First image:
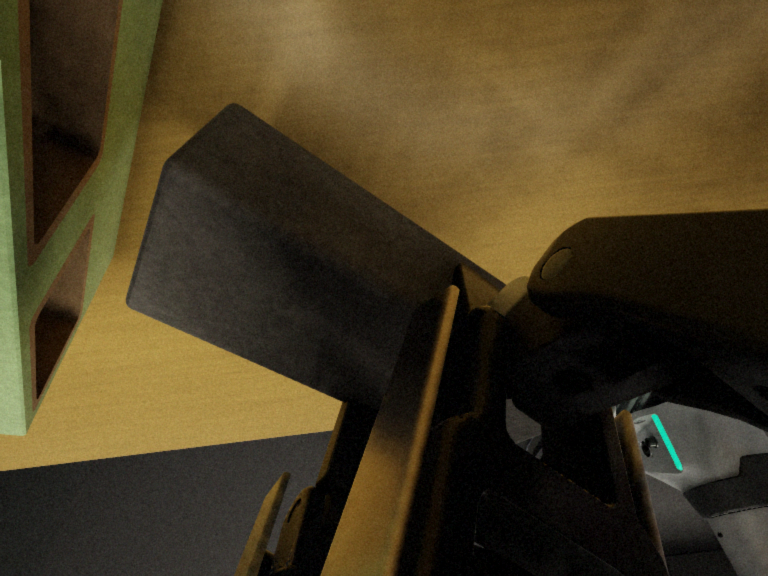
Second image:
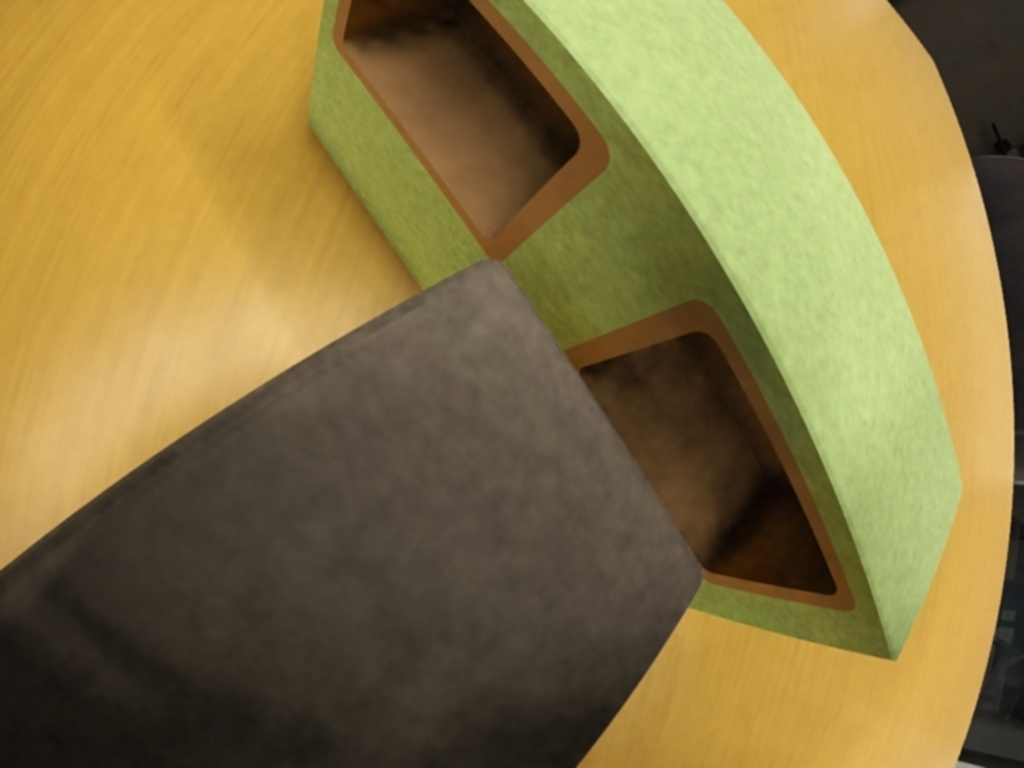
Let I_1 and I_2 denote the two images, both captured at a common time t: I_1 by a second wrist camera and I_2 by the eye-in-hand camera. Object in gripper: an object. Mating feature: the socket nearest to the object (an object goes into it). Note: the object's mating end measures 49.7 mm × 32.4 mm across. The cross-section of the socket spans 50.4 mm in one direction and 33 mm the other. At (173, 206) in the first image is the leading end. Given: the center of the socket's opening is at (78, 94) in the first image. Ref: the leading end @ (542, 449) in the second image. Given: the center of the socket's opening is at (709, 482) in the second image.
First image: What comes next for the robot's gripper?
Tilt the object's tail end 8.8 degrees up in the image and 9.2 degrees away from the camera, pivoting on its leading end. Shift the object 14 mm up in the image and 17 mm toward the camera. Then push it straight in.
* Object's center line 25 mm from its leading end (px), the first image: (269, 257)
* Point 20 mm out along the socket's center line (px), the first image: (199, 147)
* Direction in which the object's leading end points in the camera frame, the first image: [-0.82, -0.46, -0.34]
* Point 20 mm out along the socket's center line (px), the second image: (631, 572)
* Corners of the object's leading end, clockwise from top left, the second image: (399, 340), (503, 246), (713, 574), (564, 571)
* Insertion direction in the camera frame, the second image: [0.72, -0.57, 0.40]
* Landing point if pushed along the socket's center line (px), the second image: (625, 375)
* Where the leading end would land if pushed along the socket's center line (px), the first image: (80, 172)

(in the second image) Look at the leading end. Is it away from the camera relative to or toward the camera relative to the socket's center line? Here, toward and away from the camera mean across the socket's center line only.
Toward

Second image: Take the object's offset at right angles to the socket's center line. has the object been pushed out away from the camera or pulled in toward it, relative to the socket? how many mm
pulled in toward the camera, 6 mm
